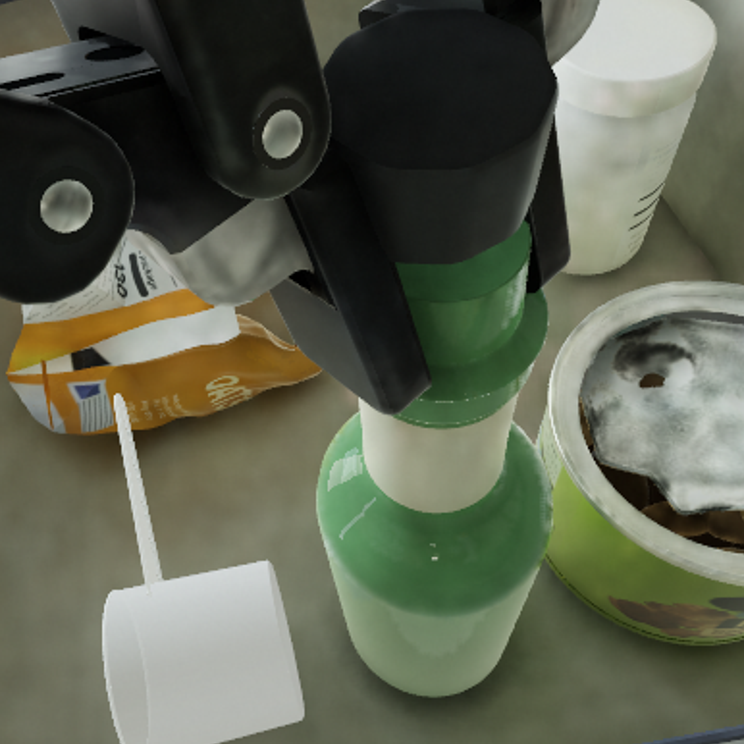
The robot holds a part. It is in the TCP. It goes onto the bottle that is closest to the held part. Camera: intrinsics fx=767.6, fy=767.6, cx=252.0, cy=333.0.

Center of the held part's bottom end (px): [426, 184]
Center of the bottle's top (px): [443, 235]
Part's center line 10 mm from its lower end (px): [429, 117]
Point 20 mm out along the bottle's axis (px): [450, 101]
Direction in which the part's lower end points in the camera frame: [0.16, 0.50, 0.85]
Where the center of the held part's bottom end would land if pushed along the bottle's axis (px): [425, 240]
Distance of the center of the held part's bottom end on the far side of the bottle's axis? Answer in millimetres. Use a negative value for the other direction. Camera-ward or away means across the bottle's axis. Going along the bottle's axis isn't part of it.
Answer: -0.8
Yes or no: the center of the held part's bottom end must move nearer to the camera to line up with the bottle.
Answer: No
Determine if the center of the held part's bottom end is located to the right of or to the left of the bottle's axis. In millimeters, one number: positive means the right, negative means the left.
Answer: -2.1
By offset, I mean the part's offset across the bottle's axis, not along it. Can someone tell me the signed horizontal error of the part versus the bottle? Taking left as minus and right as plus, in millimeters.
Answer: -2.1 mm
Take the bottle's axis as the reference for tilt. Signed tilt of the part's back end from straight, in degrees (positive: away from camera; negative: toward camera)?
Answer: -4°
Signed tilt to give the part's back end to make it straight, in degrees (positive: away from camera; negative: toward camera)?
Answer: +4°
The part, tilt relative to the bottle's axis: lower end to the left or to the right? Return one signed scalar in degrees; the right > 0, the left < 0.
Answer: -1
